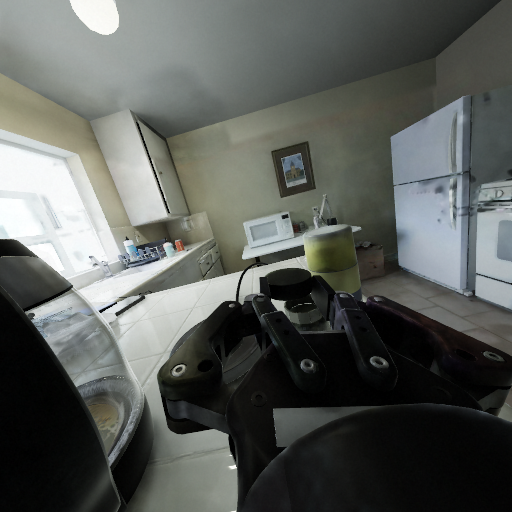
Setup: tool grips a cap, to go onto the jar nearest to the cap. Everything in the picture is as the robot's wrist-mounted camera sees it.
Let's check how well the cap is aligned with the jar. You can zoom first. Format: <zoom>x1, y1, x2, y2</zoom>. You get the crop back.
<zoom>220, 240, 340, 360</zoom>
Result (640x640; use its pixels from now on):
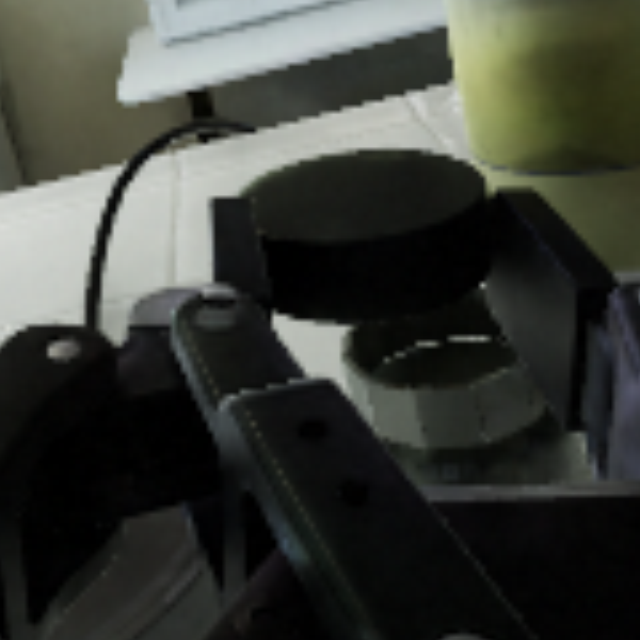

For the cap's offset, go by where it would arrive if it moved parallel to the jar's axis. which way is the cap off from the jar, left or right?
left

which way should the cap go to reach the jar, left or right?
right

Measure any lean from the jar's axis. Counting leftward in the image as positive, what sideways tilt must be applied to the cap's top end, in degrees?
4.9°

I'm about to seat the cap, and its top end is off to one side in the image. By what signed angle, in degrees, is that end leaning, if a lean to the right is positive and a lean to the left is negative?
4.9°

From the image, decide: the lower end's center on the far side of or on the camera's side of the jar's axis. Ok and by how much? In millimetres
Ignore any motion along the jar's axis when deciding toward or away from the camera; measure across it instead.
Camera's side, 7.9 mm

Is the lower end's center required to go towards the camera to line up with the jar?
No

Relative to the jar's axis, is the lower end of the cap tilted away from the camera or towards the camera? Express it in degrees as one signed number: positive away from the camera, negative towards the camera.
0.3

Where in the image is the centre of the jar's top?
(442, 333)

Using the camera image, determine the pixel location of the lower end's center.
(364, 265)

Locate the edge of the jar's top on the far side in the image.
(429, 287)

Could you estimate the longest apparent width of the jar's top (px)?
208 px

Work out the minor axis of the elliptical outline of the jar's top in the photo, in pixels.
104 px

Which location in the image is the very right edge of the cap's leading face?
(493, 251)

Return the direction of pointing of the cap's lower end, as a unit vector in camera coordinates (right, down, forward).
[0.17, 0.96, 0.24]

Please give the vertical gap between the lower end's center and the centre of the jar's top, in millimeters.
20.1 mm

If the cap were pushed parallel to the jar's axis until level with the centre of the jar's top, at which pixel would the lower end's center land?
(388, 365)
